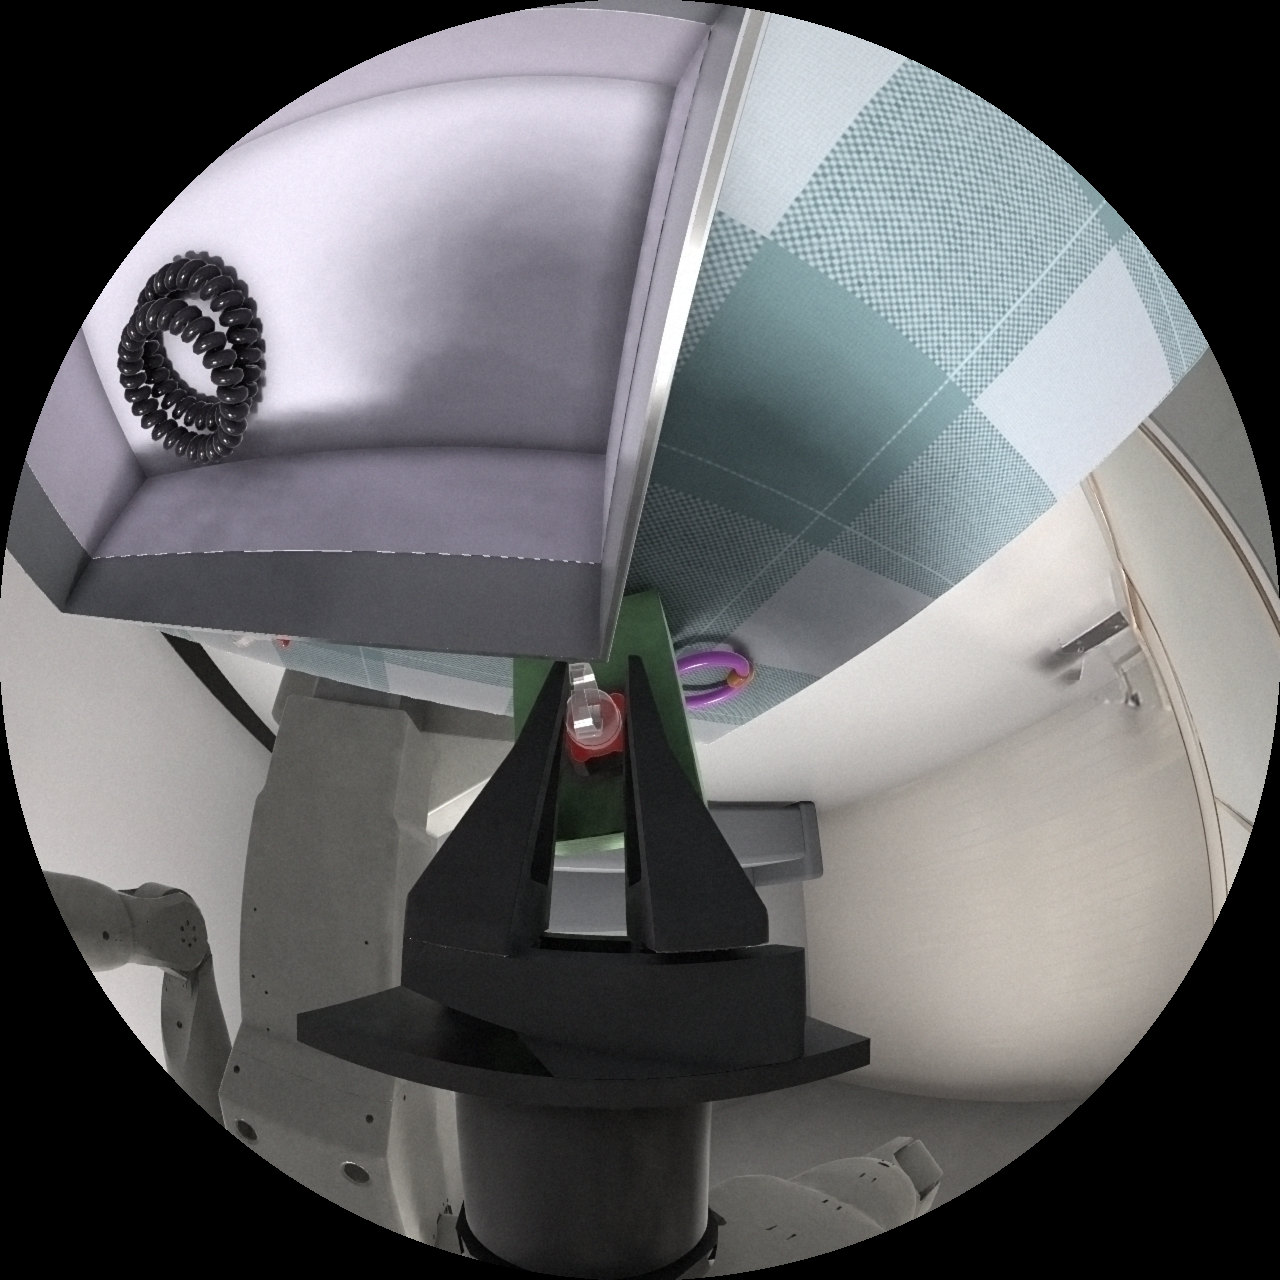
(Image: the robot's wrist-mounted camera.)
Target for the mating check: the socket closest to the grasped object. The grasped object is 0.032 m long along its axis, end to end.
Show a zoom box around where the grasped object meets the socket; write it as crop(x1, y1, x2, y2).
crop(460, 620, 660, 820)
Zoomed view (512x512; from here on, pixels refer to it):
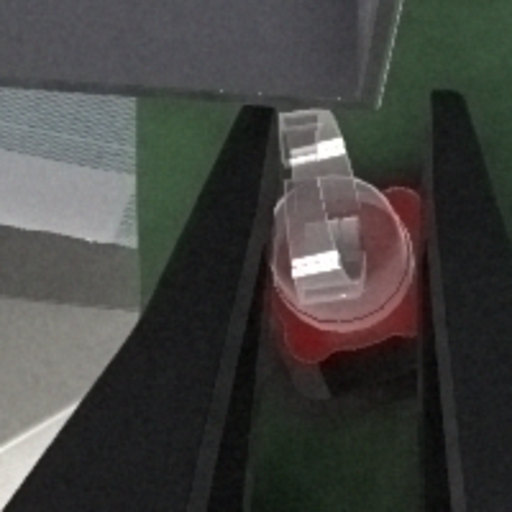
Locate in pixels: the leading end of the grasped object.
[349, 272]
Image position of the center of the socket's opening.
[362, 286]
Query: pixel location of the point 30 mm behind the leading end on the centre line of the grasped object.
[305, 175]
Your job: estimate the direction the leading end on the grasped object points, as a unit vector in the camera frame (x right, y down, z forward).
[0.06, 0.49, 0.87]
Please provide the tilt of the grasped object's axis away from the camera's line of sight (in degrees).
20 degrees
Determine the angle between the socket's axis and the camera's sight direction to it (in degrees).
26 degrees
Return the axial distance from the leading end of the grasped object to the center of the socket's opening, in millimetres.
4.2 mm
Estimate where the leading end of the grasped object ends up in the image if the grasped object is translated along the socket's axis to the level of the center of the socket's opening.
[359, 284]
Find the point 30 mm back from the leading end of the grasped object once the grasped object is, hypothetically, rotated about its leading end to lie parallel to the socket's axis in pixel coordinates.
[261, 166]
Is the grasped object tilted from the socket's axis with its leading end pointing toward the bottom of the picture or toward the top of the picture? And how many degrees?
up, 2 degrees
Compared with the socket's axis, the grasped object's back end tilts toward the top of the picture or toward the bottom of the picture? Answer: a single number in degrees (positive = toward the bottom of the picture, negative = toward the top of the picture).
2
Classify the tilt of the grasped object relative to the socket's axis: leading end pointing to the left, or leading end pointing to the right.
left
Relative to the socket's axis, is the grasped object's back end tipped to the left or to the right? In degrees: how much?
right, 9 degrees
